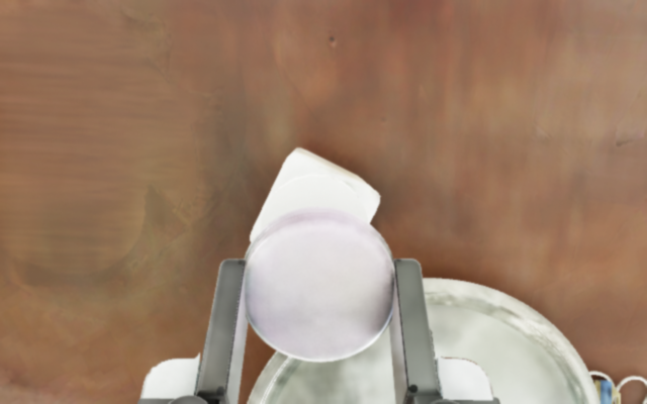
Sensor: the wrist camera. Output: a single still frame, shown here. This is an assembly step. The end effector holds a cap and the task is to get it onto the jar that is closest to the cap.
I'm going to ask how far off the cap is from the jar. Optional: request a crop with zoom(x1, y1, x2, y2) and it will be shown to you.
zoom(140, 84, 460, 404)
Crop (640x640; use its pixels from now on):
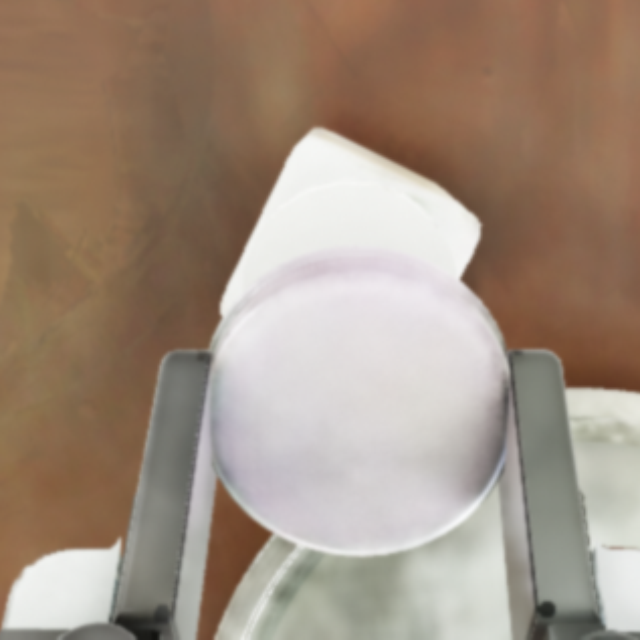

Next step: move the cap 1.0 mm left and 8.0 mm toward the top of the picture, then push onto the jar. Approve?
No. Swing the cap's back end 8° toward the top of the picture, pivoting on its leading end. Then make that move, and slide it straight on.

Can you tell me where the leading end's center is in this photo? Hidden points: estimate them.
(358,389)

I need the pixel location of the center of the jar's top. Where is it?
(350,292)

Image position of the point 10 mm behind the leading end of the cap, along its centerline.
(359,420)

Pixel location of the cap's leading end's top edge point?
(358,241)

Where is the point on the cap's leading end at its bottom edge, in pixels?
(358,525)

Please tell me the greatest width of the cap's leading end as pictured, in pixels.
307

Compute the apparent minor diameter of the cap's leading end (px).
278

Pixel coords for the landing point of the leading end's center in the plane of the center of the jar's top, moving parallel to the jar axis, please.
(356,336)
